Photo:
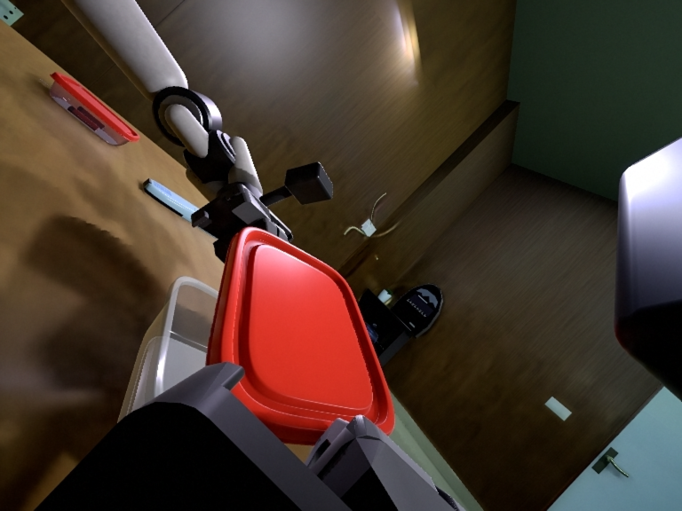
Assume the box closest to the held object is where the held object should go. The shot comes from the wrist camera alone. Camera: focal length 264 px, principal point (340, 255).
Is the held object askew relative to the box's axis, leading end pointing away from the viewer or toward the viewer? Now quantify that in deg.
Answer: 20° away

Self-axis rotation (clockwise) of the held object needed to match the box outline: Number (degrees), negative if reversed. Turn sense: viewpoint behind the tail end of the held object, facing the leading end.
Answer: -1

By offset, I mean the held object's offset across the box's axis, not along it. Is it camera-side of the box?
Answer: Yes.

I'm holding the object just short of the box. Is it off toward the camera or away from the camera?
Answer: It's off toward the camera.

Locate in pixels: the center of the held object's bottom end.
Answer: (303, 318)

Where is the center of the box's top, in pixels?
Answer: (243, 357)

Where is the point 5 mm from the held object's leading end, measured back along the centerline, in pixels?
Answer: (308, 313)

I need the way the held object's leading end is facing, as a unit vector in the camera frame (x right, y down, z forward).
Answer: [-0.65, 0.68, 0.32]

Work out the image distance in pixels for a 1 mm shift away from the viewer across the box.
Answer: 0.7

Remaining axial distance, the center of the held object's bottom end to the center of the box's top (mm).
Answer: 50.8 mm

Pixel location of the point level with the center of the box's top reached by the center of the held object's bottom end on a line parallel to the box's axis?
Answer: (251, 370)

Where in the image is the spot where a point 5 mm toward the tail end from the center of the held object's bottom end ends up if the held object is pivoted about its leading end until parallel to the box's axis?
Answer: (308, 313)

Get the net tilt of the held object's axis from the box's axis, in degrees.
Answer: 20
